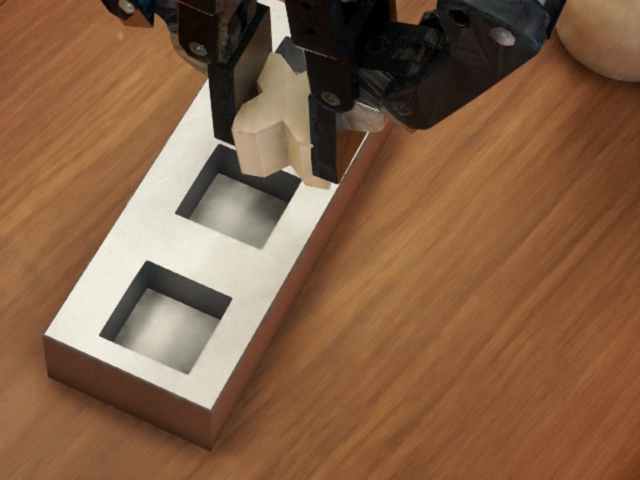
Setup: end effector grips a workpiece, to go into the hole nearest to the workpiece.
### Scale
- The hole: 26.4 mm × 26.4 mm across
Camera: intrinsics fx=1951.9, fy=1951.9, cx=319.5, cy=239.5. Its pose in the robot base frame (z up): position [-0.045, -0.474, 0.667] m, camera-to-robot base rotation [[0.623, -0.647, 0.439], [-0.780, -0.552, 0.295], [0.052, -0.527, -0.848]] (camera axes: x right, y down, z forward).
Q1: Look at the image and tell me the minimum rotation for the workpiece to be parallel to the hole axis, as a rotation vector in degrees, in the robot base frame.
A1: [1, 10, 0]
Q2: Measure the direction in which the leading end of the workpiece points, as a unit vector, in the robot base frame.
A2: [0.17, -0.01, -0.99]
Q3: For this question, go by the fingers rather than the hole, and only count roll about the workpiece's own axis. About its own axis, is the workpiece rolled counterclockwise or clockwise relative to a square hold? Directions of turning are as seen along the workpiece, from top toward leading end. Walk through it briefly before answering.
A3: Across its leading end, its midline runs from [253, 134] to [340, 152]
Square in the fingers, that would run from [256, 127] to [338, 159]
So it's rolled about 11° counterclockwise
Answer: counterclockwise
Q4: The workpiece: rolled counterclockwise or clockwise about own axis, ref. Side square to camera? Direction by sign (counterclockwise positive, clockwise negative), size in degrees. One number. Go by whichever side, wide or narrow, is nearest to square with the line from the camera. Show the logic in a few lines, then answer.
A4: Across its leading end, its midline runs from [253, 134] to [340, 152]
Square to the camera, that would run from [251, 150] to [341, 135]
So it's rolled about 23° clockwise
Answer: -23
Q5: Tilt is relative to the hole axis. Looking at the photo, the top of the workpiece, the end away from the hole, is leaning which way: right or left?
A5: left
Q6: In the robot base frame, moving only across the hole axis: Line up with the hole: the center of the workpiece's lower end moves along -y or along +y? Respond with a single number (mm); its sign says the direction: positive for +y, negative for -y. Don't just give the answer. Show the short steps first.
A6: Move right ≈ -14.8 mm, along [0.60, -0.80, 0.00]
Move to the far side ≈ -0.3 mm, along [0.80, 0.60, 0.00]
y: -14.8 × -0.8 + -0.3 × 0.6 = 11.7 mm
Answer: 11.7
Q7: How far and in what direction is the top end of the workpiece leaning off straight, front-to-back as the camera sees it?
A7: 7° toward the camera
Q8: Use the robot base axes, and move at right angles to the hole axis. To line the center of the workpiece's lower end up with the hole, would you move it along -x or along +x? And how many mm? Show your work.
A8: Move right ≈ -14.8 mm, along [0.60, -0.80, 0.00]
Move to the far side ≈ -0.3 mm, along [0.80, 0.60, 0.00]
x: -14.8 × 0.6 + -0.3 × 0.8 = -9.1 mm
Answer: 9.1 mm -x
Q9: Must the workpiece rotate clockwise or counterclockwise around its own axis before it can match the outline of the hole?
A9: clockwise
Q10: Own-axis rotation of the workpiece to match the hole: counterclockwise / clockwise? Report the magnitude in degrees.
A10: 11° clockwise
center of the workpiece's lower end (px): [296, 143]
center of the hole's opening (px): [239, 196]
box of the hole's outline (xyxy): [174, 142, 303, 251]
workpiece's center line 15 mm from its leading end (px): [292, 116]
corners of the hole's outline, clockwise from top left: [218, 142], [303, 179], [261, 251], [174, 213]
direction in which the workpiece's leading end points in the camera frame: [0.06, 0.42, 0.91]
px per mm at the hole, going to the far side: 3.1
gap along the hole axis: 26.6 mm
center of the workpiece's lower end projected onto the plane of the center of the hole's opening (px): [292, 198]
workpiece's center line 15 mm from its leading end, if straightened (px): [299, 109]
